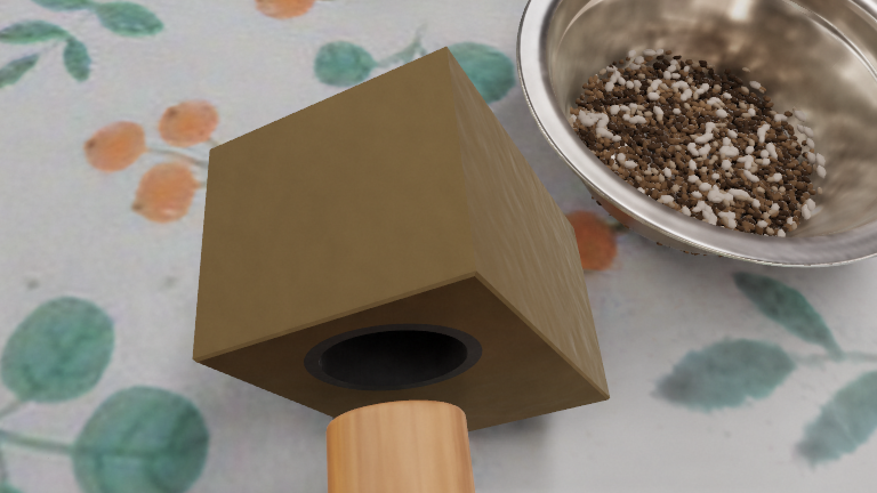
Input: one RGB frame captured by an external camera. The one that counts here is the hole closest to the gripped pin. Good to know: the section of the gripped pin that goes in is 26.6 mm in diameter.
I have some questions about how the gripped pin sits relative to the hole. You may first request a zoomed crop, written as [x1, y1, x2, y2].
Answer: [230, 173, 550, 493]
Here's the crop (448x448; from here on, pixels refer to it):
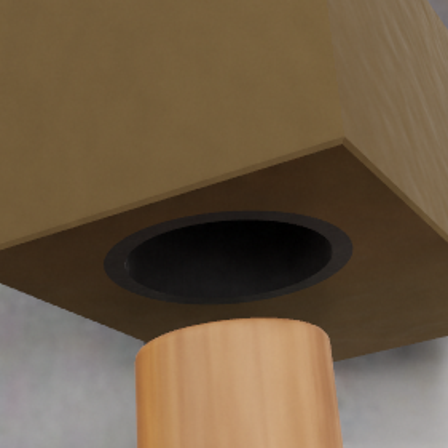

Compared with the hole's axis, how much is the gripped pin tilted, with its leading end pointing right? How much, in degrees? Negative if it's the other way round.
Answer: -1

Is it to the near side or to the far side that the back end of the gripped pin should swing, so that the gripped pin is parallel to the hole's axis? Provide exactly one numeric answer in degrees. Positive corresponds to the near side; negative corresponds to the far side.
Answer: 2

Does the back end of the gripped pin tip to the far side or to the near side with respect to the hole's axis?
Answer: far side

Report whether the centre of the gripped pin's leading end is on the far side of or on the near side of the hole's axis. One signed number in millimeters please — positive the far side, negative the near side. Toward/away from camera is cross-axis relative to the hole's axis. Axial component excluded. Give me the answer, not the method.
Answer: 0.2
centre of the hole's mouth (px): [229, 262]
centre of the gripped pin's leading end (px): [232, 344]
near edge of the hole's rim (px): [227, 219]
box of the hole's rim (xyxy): [125, 219, 332, 298]
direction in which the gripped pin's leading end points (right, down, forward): [-0.11, -0.88, 0.46]
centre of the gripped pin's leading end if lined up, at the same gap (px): [235, 344]
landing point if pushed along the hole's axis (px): [227, 262]
